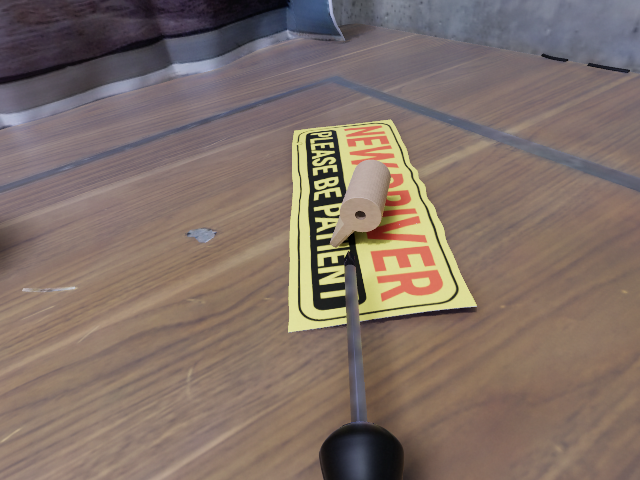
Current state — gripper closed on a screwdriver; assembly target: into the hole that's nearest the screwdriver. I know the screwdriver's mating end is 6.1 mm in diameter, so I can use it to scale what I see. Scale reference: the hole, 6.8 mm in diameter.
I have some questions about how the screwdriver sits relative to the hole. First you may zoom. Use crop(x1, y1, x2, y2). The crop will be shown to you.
crop(300, 200, 400, 300)
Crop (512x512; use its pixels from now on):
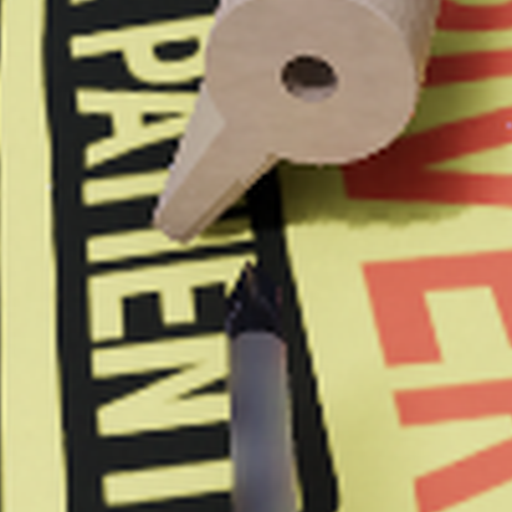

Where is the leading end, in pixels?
[250, 265]

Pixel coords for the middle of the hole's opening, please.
[309, 79]

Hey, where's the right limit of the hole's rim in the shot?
[336, 87]

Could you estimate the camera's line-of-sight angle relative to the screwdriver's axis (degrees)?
39°

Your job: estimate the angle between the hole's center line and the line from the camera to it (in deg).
37°

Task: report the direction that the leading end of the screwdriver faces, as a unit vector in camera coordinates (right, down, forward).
[0.02, -0.61, 0.79]

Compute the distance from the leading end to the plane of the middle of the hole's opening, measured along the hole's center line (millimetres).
35 mm

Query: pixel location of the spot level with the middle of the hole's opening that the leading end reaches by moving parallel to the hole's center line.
[306, 77]

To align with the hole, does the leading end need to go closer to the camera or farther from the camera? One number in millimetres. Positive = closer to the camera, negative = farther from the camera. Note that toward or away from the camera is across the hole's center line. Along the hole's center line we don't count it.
0

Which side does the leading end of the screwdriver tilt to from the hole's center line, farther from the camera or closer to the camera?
farther

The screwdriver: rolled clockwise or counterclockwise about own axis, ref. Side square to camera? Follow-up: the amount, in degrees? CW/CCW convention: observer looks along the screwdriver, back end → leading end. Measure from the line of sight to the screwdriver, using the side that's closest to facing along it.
Unclear from this view: probably between 47° clockwise and 18° clockwise. I'd look again from closer, or from another side.

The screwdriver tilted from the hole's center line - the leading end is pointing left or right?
left

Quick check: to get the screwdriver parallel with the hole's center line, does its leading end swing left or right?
right
